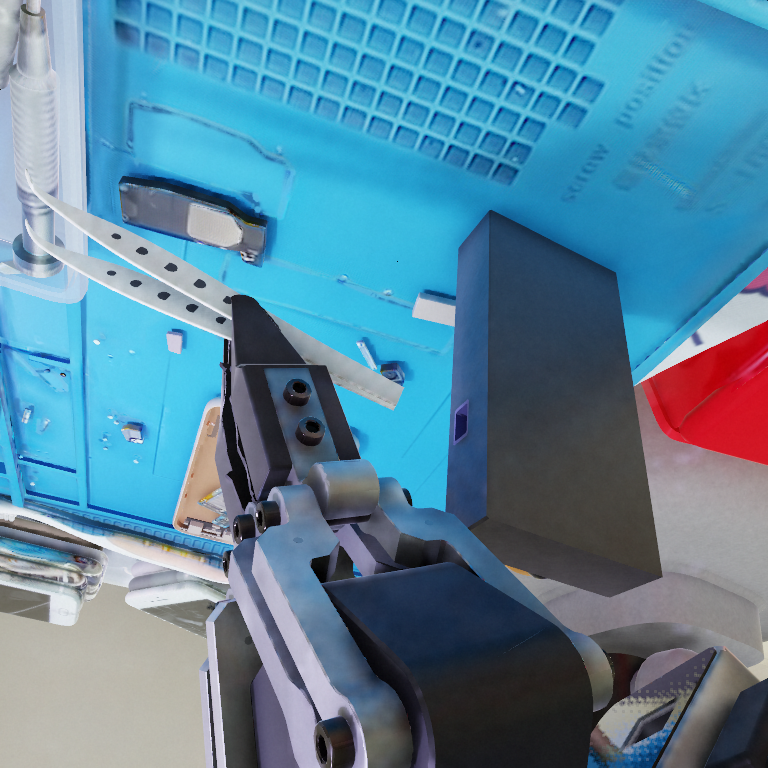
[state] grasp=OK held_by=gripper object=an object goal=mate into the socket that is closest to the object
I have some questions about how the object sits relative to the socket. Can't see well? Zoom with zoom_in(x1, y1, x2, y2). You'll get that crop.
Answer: zoom_in(250, 270, 500, 520)
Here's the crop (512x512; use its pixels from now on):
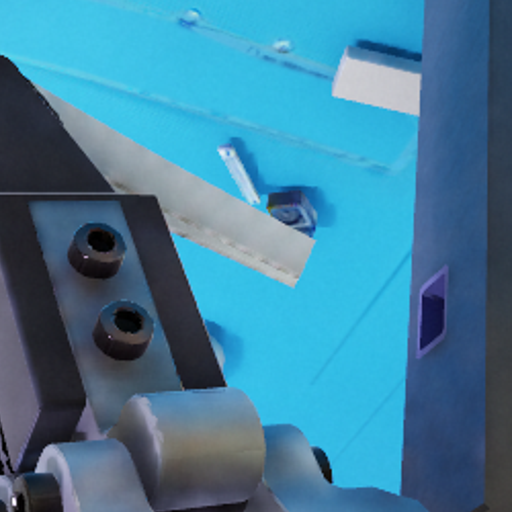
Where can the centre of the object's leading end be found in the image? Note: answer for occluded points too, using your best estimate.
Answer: (304, 264)
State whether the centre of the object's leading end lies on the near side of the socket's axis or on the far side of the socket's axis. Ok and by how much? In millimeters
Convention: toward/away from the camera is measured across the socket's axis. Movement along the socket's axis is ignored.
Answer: 0 mm
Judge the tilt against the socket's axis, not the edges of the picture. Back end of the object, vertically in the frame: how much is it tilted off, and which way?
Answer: 6°, up
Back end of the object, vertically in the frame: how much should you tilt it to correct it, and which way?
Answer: 6°, down
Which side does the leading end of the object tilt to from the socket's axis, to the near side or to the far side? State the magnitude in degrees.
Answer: near side, 17°
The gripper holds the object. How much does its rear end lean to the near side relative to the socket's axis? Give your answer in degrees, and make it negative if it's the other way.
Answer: -17
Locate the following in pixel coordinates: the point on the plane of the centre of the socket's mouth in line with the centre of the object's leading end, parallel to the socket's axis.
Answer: (432, 313)
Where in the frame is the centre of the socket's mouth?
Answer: (432, 311)
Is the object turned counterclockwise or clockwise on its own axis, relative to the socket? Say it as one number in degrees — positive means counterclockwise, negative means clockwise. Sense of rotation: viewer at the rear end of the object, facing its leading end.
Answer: 9
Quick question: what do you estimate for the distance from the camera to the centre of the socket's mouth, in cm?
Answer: 18.1 cm
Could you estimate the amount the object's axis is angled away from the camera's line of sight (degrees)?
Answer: 87°
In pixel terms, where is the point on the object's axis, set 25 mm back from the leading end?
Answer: (125, 174)
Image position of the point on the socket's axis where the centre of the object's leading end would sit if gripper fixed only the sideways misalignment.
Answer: (304, 262)
